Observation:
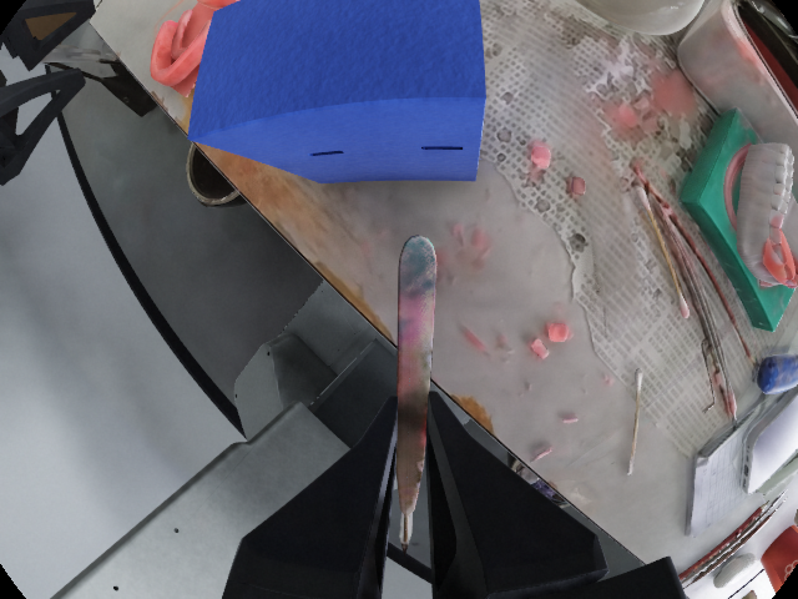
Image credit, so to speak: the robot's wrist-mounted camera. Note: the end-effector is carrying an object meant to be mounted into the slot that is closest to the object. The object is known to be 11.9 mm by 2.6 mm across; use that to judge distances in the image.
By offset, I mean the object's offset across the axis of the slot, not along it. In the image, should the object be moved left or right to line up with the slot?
Right

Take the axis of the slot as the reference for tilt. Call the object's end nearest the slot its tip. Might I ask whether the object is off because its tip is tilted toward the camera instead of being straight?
No

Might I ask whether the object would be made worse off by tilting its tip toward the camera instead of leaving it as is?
No
